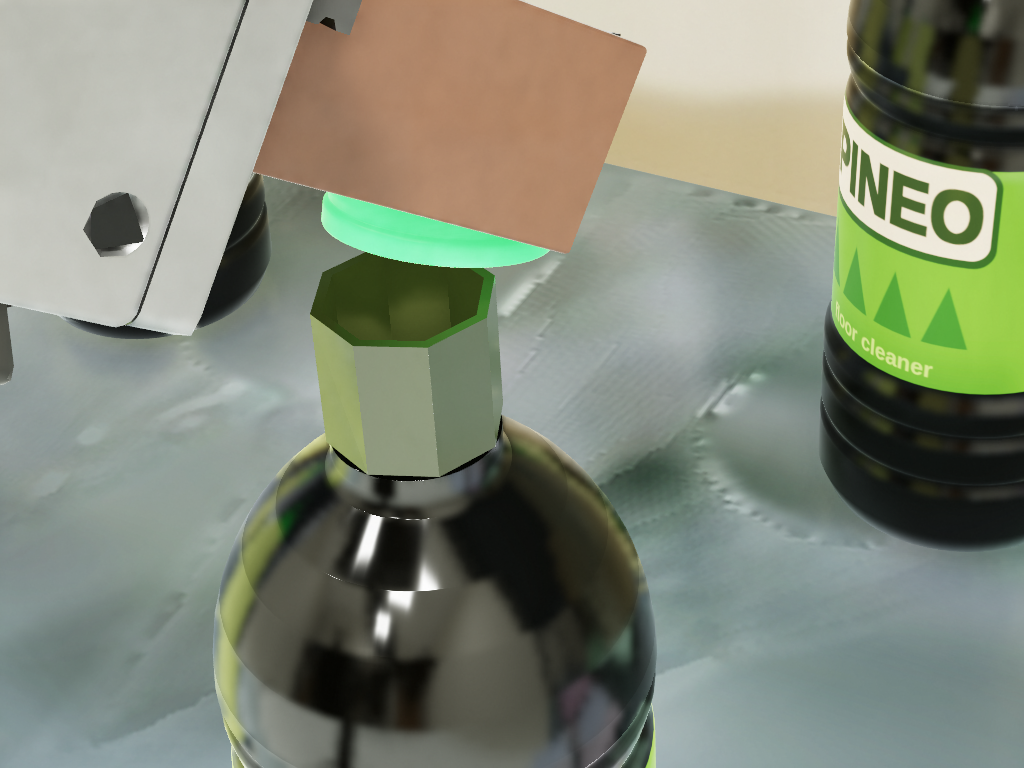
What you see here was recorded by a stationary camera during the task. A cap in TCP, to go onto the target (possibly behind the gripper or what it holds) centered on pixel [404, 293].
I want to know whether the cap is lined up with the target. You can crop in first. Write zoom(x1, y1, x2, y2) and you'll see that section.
zoom(230, 0, 740, 510)
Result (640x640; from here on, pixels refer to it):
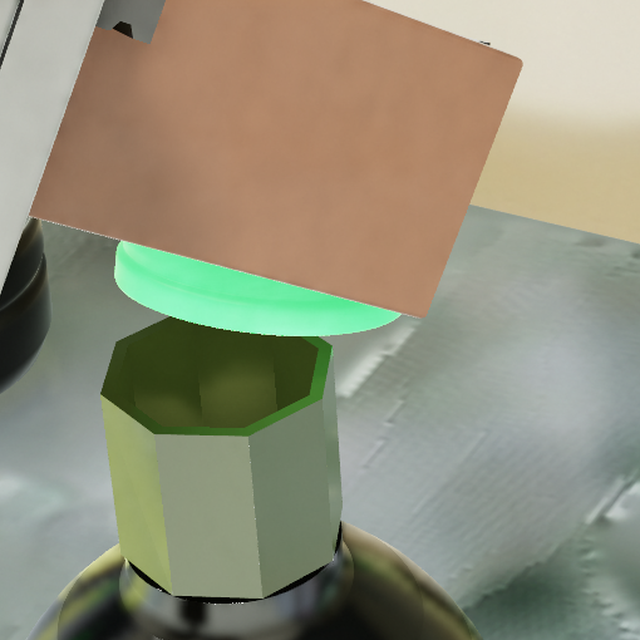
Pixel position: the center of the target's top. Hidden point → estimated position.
(218, 368)
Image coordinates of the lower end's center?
(260, 290)
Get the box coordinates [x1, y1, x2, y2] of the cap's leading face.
[114, 247, 404, 337]
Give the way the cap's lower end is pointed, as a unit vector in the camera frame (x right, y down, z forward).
[-0.11, 0.93, 0.35]
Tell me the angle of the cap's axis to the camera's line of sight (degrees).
73 deg
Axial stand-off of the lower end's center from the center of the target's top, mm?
7.3 mm
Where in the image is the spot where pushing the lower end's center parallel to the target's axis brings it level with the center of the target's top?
(265, 349)
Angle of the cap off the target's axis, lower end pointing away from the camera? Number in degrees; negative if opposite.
-15
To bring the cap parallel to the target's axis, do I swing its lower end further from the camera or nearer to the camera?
Further
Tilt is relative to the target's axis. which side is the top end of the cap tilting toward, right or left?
right
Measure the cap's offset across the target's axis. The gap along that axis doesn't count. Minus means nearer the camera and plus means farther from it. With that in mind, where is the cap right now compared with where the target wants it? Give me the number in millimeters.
+2.9 mm
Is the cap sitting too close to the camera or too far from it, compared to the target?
Too far
